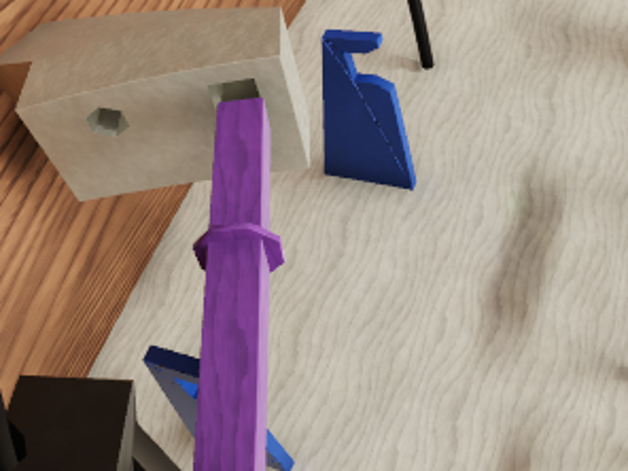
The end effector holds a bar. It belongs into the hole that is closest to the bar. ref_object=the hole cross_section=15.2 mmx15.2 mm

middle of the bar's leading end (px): (244, 115)
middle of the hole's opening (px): (236, 98)
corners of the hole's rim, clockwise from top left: (206, 85), (254, 78), (265, 112), (219, 118)
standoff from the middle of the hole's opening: 8.3 mm
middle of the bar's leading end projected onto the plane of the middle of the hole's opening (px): (245, 98)
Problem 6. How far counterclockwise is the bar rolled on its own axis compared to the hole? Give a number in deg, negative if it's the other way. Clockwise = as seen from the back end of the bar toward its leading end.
-3
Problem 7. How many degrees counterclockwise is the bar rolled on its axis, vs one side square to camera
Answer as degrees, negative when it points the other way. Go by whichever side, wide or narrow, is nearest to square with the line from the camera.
12
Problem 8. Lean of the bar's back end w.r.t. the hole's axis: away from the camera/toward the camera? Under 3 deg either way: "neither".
neither
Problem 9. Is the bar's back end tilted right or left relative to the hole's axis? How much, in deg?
1 deg right
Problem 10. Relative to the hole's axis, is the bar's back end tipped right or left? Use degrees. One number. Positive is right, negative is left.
1
